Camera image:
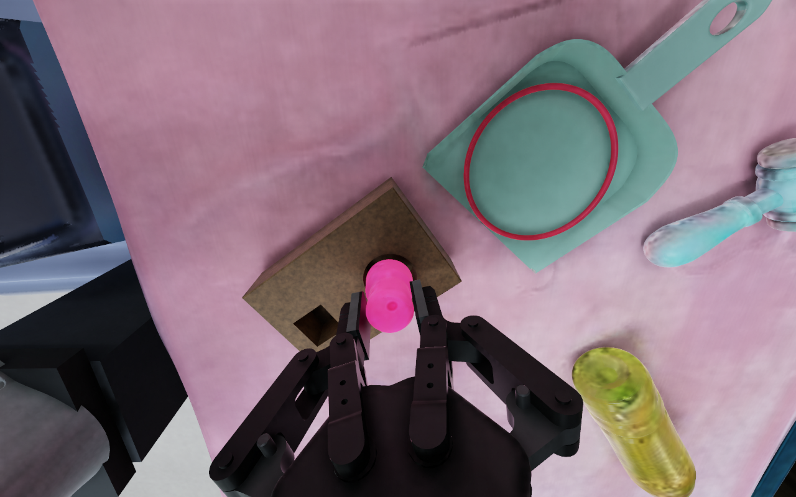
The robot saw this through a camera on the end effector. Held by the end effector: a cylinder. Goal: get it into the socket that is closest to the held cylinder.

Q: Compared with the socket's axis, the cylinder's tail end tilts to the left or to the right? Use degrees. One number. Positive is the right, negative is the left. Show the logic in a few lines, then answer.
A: Leading end at [389, 279]
30 mm back along its center line: [389, 300]
If it were straight, that would be at [390, 301]
The difference has a component of 0.5 px to the left
At about 1.6 px/mm, that's 0.5 / 1.6 = 0.3 mm
Its tail end leans asin(0.3 / 30) = 1° that way, so its leading end points to the right
Final answer: -1

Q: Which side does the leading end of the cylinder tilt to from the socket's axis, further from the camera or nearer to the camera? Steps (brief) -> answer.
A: If it were straight, the cylinder would be seen about 28° from end-on
It's seen about 25° from end-on
Its tail end leans 28 - 25 = 3° nearer to the camera, so its leading end points further from the camera
Final answer: Further

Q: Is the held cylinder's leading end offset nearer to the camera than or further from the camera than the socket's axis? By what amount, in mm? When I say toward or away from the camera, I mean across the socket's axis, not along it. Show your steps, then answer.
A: Leading end at [389, 279], socket at [390, 278]
Gap along the axis ≈ 1.7 mm
Pushed straight in, it lands at [389, 278]
Its miss has a component of 0.1 px nearer to the camera
Scale that way ≈ 1.24 px/mm
Offset = 0.1 / 1.24 = 0.1 mm
Final answer: 0.1 mm nearer
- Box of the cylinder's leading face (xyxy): [366, 258, 411, 299]
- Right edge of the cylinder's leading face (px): [412, 278]
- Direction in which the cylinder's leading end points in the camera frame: [-0.03, -0.33, 0.94]
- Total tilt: 3 deg
